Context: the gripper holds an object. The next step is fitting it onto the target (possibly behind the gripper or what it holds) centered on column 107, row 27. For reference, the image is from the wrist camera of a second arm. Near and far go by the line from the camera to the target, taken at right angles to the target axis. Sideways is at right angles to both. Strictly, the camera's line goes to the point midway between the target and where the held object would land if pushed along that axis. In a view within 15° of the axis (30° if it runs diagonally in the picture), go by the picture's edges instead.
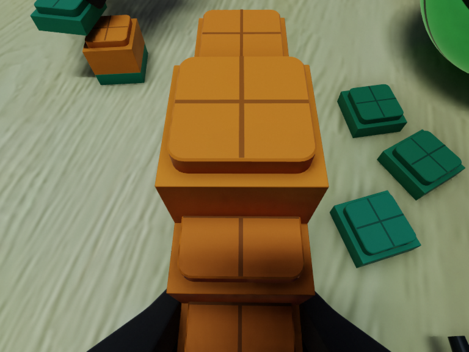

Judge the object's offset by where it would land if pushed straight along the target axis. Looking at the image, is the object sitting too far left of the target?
Yes
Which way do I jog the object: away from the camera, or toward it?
toward
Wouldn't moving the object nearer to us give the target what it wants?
Yes
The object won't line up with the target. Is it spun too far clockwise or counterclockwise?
It's spun 13° too far clockwise.
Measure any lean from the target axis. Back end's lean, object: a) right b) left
a
